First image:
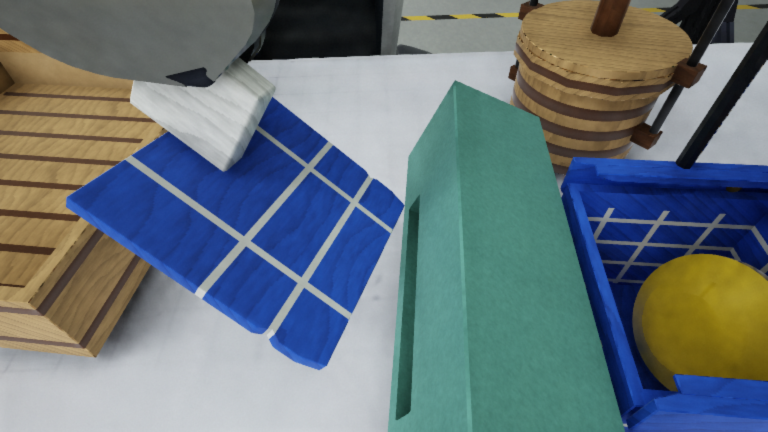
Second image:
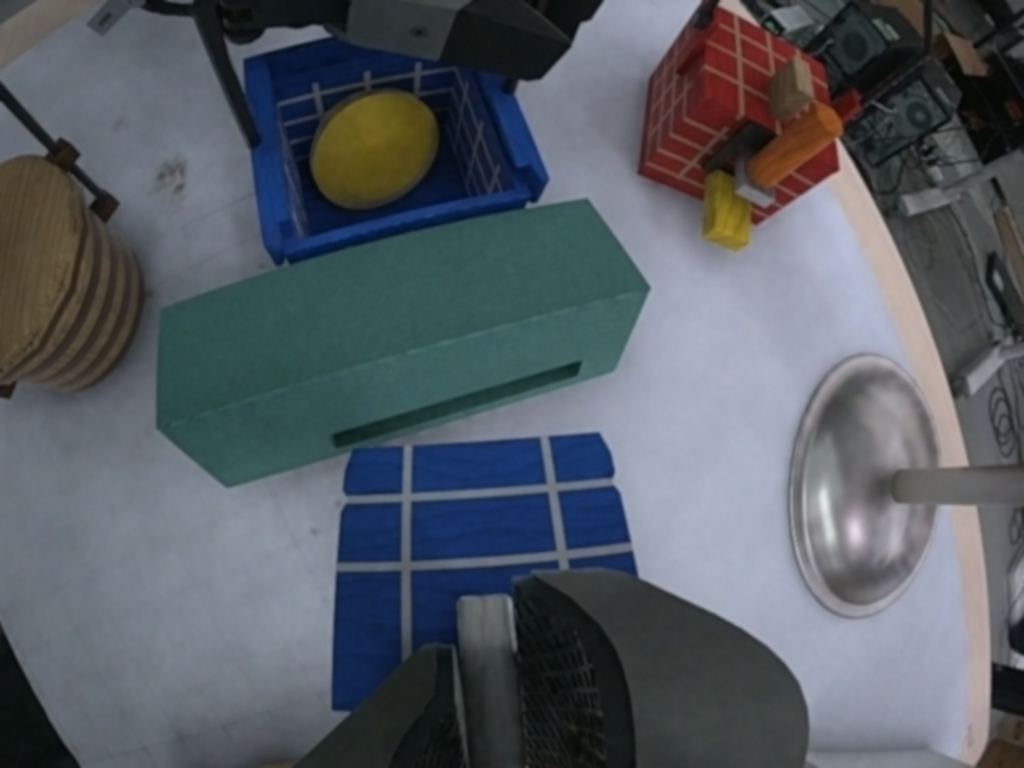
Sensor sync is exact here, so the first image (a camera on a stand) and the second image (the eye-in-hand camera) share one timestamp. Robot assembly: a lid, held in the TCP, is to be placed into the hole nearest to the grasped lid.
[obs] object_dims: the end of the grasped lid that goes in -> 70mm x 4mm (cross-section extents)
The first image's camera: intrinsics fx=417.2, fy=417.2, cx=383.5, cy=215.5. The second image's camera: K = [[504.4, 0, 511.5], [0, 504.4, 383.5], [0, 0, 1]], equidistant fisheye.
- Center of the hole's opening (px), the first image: (409, 288)
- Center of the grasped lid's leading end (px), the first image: (370, 272)
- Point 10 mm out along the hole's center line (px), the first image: (380, 279)
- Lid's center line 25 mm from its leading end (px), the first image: (302, 222)
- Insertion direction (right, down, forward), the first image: [0.92, 0.31, 0.23]
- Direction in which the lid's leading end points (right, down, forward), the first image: [0.78, 0.61, 0.16]
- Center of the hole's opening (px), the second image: (459, 404)
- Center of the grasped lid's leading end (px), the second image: (476, 444)
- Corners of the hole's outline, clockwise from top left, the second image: (326, 435), (583, 359), (577, 376), (335, 449)
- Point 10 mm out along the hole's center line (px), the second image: (471, 434)
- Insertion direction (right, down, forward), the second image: [-0.36, -0.82, 0.45]
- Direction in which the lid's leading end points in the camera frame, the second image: [-0.09, -0.76, 0.64]
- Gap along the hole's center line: 13.9 mm
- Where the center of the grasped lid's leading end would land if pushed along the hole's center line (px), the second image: (459, 400)
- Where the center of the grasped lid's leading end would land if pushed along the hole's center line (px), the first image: (412, 285)
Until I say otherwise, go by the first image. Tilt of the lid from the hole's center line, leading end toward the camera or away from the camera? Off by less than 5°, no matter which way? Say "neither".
neither
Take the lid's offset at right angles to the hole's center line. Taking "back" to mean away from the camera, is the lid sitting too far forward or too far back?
too far forward
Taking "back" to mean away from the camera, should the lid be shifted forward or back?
back
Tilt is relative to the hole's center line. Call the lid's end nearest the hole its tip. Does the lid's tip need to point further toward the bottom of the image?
No
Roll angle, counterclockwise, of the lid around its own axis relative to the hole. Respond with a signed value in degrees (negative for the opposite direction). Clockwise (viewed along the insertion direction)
1
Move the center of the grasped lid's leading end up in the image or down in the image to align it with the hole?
Down
